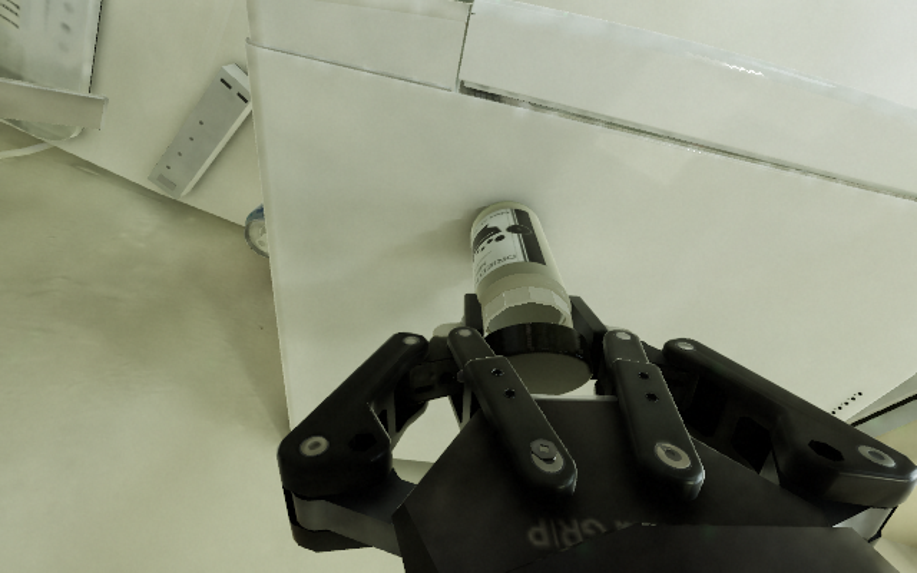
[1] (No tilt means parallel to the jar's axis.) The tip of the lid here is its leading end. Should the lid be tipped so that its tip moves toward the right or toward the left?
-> Its tip should move toward the left.
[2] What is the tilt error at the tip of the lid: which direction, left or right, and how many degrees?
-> Right, 4.9°
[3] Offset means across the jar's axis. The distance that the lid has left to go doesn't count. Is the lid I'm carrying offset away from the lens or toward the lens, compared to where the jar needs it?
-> It's offset away from the lens.
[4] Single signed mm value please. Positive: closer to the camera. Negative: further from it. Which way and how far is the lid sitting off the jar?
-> -3
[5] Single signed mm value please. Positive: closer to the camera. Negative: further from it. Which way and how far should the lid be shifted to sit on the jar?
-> 3
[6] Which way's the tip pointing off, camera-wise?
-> Toward the camera.
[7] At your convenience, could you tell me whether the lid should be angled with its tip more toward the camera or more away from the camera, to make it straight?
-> Away
